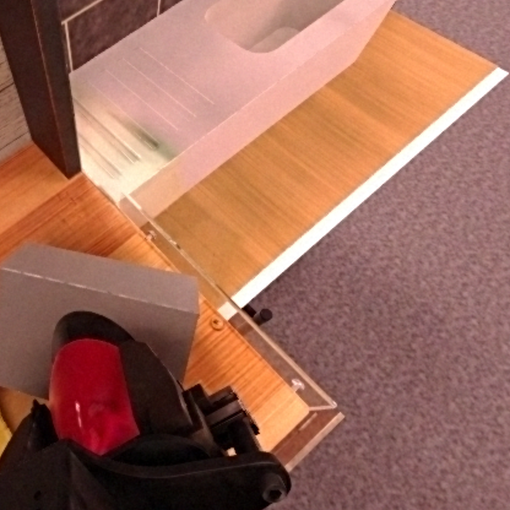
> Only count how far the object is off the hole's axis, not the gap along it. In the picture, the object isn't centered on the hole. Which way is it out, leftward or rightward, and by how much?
Rightward, 4 mm
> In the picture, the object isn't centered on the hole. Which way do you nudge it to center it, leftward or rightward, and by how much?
Leftward, 4 mm
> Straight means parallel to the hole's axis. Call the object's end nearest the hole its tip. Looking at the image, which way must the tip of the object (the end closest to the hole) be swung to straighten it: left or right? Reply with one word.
right
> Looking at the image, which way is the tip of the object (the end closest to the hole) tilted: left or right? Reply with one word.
left
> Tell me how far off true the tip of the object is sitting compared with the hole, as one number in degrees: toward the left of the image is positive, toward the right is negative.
13°
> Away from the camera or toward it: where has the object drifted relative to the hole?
Away from it
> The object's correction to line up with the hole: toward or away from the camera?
Toward
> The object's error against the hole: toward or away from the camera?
Away
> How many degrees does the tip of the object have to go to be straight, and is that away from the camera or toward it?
4°, toward the camera
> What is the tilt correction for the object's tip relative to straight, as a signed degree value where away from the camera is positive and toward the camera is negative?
-4°
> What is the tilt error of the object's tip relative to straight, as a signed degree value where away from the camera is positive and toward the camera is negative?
+4°
